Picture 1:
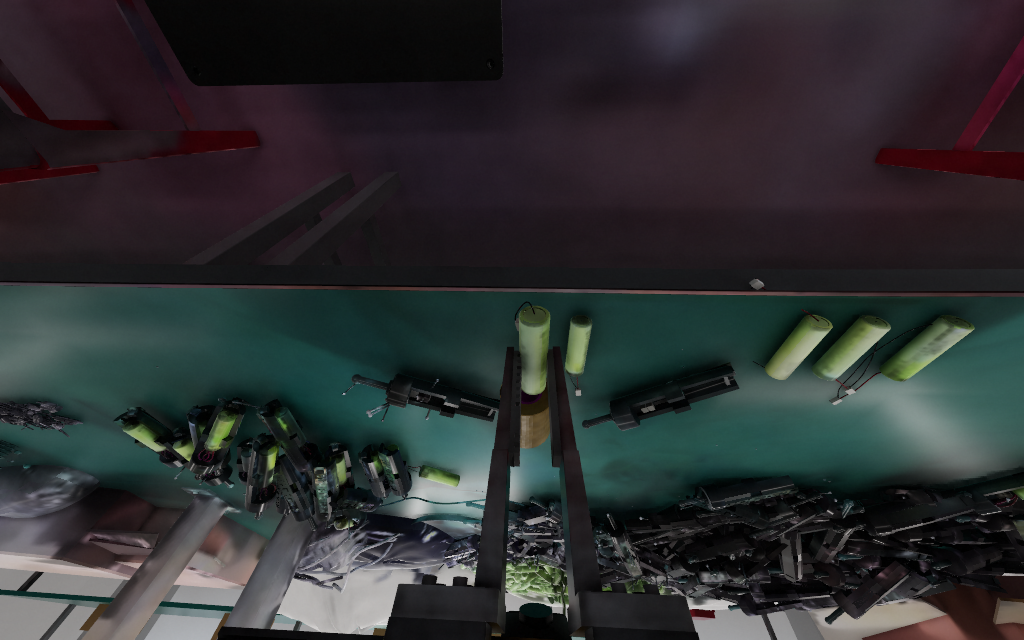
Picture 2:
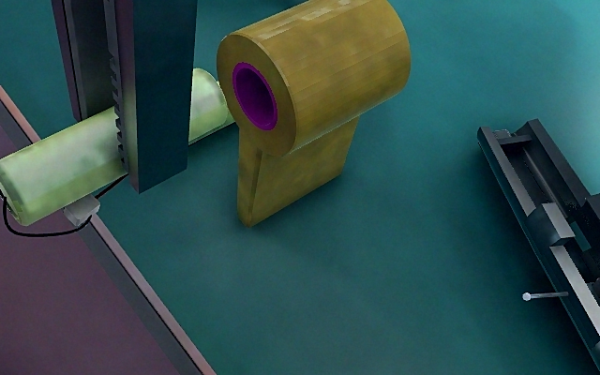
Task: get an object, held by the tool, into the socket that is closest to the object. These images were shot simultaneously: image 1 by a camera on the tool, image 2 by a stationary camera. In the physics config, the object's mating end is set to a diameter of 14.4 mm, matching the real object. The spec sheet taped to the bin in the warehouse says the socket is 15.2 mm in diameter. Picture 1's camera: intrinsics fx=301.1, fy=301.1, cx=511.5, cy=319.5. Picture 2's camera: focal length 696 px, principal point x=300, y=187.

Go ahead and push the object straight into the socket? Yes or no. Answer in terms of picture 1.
No. Shift the object 3.3 mm left and 3.6 mm to the far side. Then push it straight in.

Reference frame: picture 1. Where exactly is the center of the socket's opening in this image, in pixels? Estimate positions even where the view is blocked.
x=527, y=391

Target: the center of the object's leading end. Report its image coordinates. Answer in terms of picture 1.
x=532, y=385

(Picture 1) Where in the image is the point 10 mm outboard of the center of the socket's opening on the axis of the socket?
x=527, y=380

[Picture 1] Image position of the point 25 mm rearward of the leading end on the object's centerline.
x=533, y=354

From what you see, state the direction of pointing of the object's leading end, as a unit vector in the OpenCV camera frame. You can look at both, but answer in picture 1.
[0.03, 0.77, 0.63]

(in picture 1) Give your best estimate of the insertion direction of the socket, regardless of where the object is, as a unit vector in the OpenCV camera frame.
[0.02, 0.75, 0.66]

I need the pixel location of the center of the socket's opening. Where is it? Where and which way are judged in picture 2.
x=254, y=97

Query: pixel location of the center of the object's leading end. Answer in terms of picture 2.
x=212, y=94

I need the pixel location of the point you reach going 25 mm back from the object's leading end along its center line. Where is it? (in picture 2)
x=120, y=140

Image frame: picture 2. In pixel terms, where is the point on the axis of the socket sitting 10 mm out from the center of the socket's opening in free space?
x=221, y=113

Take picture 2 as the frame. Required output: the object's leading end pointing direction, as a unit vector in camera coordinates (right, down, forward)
[0.76, -0.46, 0.45]

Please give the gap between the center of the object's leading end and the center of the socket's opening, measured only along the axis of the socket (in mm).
10.5

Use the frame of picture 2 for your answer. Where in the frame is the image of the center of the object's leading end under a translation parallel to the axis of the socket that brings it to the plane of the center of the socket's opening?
x=247, y=78

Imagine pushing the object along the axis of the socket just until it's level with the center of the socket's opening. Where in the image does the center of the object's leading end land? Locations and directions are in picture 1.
x=532, y=396

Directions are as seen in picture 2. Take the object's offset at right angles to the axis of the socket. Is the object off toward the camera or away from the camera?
toward the camera

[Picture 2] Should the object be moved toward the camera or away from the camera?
away from the camera
